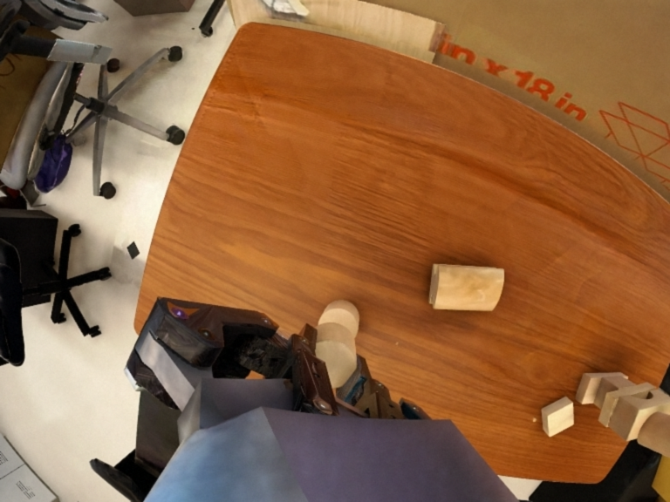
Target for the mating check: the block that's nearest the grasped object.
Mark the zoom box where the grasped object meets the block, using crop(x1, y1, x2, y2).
crop(290, 280, 390, 380)
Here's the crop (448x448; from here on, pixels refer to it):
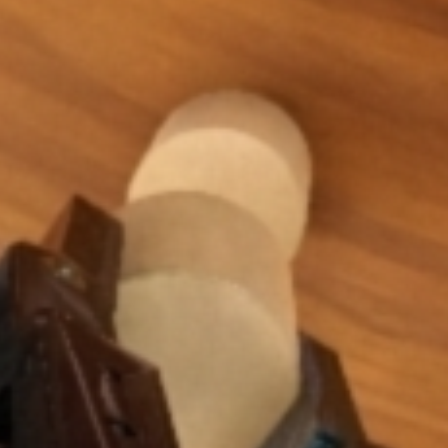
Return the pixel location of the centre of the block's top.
[215, 214]
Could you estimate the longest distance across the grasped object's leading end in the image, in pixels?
215 px
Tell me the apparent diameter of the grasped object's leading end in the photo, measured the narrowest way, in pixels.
192 px
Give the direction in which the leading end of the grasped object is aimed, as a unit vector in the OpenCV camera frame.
[0.03, -0.09, 1.00]
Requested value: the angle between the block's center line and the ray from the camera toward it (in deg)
17 degrees
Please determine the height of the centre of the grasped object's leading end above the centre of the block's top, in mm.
35.6 mm
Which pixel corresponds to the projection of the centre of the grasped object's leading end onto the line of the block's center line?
[187, 287]
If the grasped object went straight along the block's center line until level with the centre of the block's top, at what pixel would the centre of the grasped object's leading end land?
[212, 215]
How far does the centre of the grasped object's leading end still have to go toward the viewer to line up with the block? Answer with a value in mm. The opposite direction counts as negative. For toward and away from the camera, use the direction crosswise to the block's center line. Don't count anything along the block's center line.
0.2
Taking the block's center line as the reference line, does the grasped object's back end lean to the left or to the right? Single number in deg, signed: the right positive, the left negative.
6
